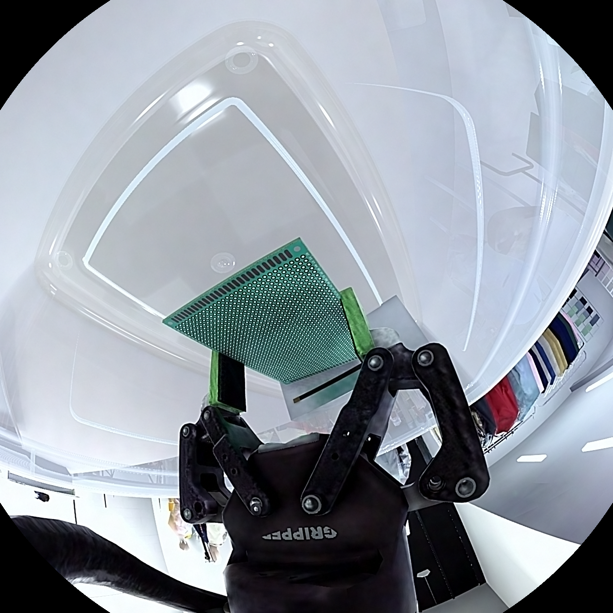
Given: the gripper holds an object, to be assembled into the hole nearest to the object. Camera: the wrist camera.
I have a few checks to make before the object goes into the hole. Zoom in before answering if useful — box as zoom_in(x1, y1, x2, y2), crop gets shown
zoom_in(200, 200, 450, 450)
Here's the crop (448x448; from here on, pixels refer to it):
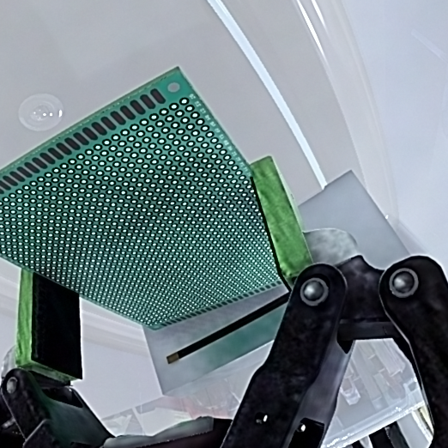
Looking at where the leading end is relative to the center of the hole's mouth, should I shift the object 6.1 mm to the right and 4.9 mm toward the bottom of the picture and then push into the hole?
No. Twist the object 9° anticlockwise, as seen from its tail end. Then make that move, and guide it straight in.
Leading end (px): (232, 301)
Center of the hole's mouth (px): (254, 315)
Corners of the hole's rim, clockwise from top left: (177, 352), (333, 266), (337, 272), (179, 358)
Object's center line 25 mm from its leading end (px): (207, 284)
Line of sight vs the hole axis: 25°
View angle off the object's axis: 28°
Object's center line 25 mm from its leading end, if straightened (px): (206, 285)
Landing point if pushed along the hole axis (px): (241, 307)
